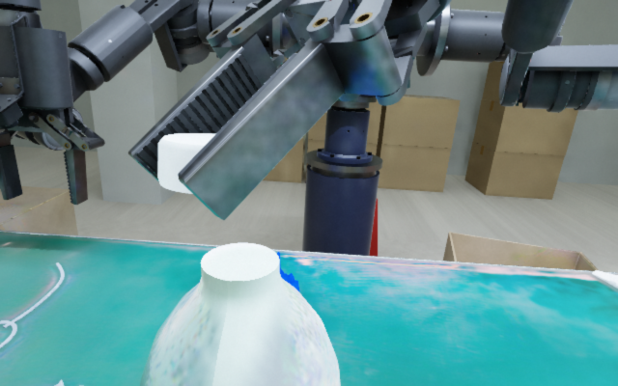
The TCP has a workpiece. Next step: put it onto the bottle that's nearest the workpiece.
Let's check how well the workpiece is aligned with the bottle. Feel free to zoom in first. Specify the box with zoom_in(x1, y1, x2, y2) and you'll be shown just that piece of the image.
zoom_in(110, 120, 330, 340)
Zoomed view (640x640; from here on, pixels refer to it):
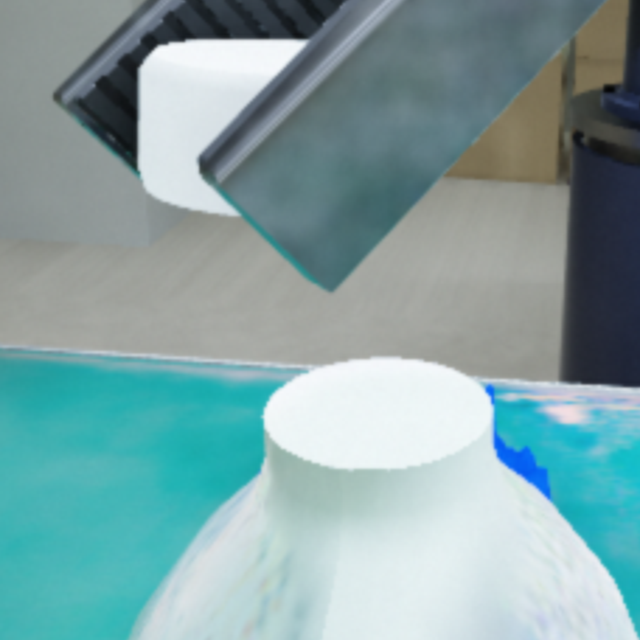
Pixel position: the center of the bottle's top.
(380, 408)
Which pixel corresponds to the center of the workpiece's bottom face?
(282, 181)
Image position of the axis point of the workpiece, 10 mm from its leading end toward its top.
(283, 108)
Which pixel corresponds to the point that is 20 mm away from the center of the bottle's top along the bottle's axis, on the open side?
(380, 269)
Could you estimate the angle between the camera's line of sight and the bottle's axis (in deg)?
61
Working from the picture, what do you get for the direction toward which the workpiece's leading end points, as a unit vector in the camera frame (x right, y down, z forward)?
[-0.08, 0.96, 0.27]
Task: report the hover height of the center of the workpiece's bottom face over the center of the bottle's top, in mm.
28
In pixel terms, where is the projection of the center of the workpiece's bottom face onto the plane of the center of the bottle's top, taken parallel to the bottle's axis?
(288, 364)
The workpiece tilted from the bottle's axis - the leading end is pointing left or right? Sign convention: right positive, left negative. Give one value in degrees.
-2
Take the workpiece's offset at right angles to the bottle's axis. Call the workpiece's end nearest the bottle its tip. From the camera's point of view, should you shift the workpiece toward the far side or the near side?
The near side
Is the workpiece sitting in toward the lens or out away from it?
out
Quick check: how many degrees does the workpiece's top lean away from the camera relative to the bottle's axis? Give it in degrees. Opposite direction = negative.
2
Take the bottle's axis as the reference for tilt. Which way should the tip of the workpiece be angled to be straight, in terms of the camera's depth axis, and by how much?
Away from the camera, 2°
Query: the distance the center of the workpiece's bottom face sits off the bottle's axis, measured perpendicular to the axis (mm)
19
